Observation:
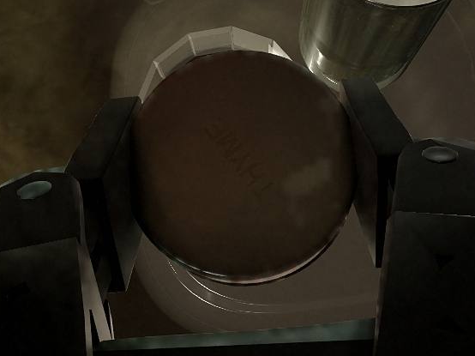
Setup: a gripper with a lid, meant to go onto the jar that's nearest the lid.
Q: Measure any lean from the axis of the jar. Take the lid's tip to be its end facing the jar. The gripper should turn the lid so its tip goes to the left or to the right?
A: So the tip goes to the left.
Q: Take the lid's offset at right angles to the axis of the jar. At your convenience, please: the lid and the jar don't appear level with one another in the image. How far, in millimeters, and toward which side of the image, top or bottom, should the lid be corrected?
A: Toward the top, 15.4 mm
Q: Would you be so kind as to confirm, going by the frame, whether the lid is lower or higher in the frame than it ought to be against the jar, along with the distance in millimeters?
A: Lower, 15.4 mm
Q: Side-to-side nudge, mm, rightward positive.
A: -4.7 mm
